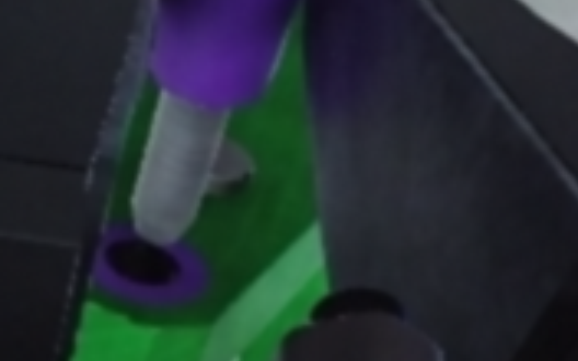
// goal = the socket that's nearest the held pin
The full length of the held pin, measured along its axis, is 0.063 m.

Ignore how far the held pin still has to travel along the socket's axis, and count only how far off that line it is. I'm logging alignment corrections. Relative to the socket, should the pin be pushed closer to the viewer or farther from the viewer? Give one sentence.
It should be pushed farther from the viewer.

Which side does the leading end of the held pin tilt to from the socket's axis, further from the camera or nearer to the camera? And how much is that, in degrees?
20° further

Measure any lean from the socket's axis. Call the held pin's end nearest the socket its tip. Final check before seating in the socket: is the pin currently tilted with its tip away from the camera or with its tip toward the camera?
It is tilted with its tip 20° away from the camera.

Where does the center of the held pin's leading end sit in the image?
(158, 227)

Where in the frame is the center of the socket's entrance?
(142, 263)

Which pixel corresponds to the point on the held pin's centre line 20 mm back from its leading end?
(190, 118)

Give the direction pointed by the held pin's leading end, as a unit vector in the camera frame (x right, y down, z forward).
[-0.24, 0.61, 0.76]

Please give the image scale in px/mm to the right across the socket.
7.7

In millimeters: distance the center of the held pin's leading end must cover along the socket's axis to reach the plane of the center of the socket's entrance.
8.0 mm

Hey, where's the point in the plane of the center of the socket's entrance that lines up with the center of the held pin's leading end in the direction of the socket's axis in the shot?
(143, 279)
